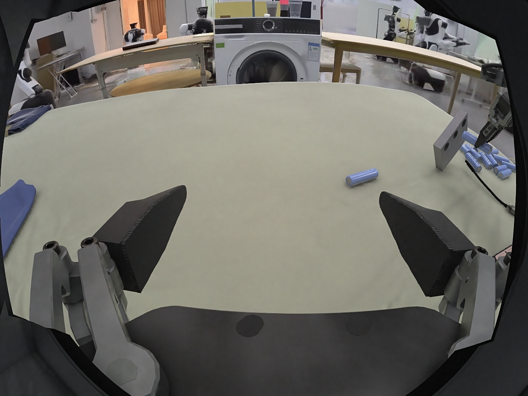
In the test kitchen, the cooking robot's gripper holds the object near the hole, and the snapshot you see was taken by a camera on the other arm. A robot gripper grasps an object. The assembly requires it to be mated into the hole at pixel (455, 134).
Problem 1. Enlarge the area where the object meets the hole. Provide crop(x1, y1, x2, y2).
crop(420, 80, 520, 180)
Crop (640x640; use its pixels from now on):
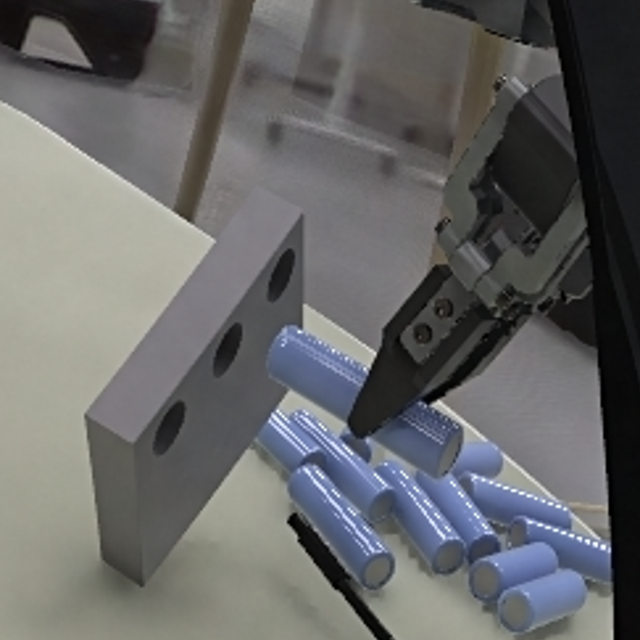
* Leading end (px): (281, 350)
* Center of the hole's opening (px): (227, 350)
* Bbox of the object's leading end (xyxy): [265, 323, 296, 377]
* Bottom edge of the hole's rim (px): (215, 377)
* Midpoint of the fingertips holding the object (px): (364, 430)
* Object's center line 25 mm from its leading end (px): (345, 388)
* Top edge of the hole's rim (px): (240, 322)
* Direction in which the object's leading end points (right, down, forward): [-0.34, -0.56, 0.75]
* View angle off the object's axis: 65.3 deg
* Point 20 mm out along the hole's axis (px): (278, 380)
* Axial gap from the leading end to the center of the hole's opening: 0.0211 m
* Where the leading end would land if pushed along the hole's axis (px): (225, 318)
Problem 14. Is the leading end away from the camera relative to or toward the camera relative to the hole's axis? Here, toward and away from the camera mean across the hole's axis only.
Toward
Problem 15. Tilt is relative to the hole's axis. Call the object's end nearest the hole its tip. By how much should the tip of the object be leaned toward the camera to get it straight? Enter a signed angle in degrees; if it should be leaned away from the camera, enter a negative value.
7.3°
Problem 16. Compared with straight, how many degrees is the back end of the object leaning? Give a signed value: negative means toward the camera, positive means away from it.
-7.3°
